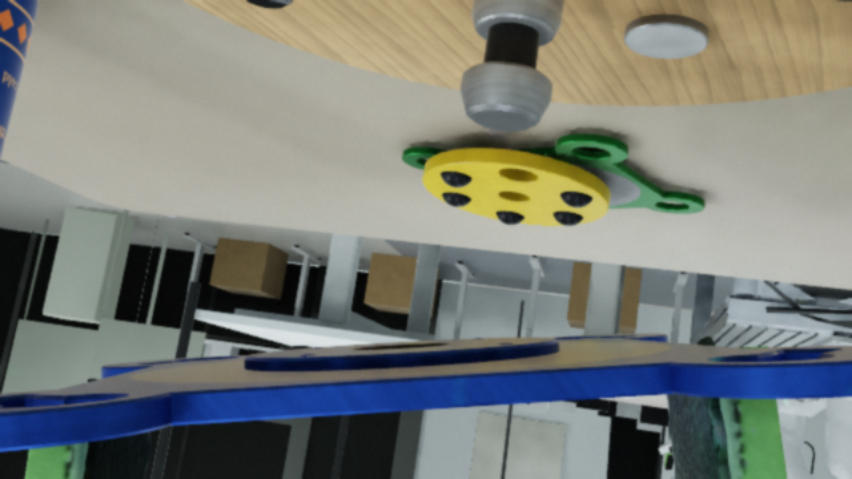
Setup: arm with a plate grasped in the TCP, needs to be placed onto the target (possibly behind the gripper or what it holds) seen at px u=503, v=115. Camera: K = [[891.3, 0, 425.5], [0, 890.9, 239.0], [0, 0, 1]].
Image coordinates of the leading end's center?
(402, 345)
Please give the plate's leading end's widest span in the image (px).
315 px
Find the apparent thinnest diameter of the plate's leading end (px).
11 px
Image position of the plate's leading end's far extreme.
(405, 340)
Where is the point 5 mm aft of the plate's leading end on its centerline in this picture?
(404, 382)
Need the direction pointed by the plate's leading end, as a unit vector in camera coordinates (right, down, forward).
[-0.05, -1.00, 0.08]
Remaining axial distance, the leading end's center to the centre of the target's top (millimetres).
31.0 mm
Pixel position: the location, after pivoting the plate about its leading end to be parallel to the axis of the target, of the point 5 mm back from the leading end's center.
(396, 382)
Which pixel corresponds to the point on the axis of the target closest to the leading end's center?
(471, 350)
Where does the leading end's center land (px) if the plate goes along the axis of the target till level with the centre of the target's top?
(435, 127)
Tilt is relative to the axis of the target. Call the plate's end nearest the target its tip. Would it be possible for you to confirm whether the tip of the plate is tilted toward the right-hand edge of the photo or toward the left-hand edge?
It is tilted toward the left-hand edge.
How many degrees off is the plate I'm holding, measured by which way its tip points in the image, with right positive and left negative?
-11.5°
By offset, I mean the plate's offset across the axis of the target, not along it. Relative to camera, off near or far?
Far
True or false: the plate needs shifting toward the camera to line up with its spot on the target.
True
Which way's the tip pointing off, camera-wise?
Toward the camera.
